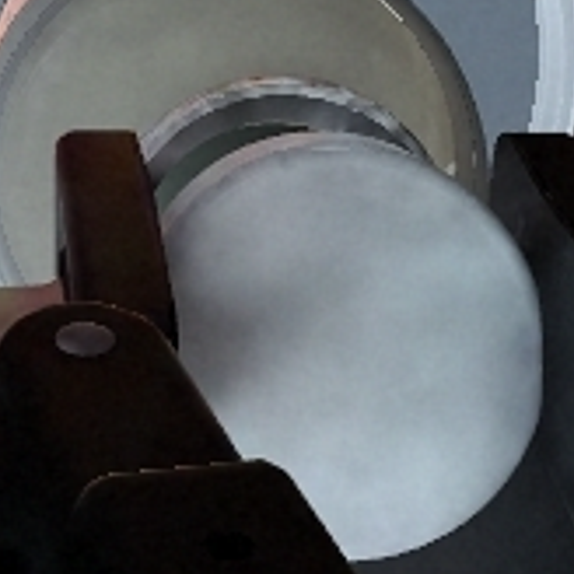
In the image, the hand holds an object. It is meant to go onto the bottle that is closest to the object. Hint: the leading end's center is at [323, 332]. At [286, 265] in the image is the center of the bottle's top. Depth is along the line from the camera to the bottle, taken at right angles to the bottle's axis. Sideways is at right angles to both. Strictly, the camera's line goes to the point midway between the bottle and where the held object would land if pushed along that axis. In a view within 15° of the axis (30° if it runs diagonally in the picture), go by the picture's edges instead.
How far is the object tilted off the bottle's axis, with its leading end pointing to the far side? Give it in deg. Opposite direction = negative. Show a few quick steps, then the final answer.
If it were straight, the object would be seen about 18° from end-on
It's seen about 14° from end-on
Its tail end leans 18 - 14 = 4° to the near side, so its leading end points to the far side
=> 4
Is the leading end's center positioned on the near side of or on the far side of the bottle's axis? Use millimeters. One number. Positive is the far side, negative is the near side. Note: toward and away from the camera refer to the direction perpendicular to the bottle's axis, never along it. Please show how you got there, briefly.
Leading end at [323, 332], bottle at [286, 265]
Gap along the axis ≈ 15.1 mm
Pushed straight on, it lands at [298, 289]
Its miss has a component of 27.1 px to the far side
Scale that way ≈ 10.26 px/mm
Offset = 27.1 / 10.26 = 2.6 mm
=> 2.6
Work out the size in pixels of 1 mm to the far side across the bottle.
10.3
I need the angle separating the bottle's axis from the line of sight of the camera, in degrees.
16
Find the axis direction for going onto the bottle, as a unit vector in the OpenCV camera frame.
[0.04, -0.10, 0.99]
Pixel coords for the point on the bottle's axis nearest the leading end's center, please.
[309, 306]
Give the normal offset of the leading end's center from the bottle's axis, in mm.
2.6
